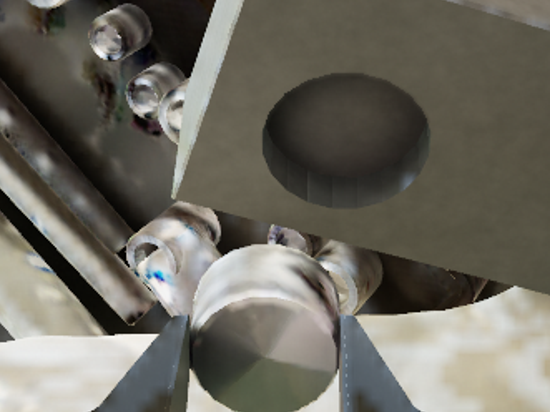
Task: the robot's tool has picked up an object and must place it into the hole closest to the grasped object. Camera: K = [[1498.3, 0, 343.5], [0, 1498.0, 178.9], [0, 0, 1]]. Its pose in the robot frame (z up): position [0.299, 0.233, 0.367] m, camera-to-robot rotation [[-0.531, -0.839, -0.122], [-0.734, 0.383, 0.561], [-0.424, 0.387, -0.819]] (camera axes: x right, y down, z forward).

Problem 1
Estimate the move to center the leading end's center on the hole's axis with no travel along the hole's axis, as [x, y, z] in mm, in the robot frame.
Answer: [0.0, -12.2, -3.0]
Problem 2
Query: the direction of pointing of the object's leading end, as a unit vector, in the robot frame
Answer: [0.28, 0.34, -0.90]
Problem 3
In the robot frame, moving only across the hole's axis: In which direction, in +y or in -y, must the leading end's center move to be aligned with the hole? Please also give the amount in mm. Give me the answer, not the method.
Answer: 12.2 mm -y
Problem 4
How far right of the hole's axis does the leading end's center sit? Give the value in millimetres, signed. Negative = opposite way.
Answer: -10.0
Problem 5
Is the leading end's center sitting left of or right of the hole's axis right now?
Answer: left
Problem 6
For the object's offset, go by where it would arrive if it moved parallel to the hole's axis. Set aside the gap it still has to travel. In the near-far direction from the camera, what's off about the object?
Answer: It's too far from the camera.
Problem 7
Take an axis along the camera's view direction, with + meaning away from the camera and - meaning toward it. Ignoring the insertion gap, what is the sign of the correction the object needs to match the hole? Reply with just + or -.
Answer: -
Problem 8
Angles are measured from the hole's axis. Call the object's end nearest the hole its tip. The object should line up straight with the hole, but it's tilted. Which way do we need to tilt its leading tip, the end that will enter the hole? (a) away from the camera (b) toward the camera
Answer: b
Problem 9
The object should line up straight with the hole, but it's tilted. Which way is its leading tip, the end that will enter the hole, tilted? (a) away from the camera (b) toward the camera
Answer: a
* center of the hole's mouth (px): (346, 143)
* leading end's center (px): (267, 304)
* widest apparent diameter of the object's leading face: 144 px
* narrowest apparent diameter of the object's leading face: 122 px
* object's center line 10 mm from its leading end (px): (265, 348)
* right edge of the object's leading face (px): (340, 304)
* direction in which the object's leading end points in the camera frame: [-0.02, -0.46, 0.89]
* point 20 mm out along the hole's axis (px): (348, 238)
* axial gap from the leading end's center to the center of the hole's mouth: 24.1 mm
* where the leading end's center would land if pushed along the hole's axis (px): (272, 186)
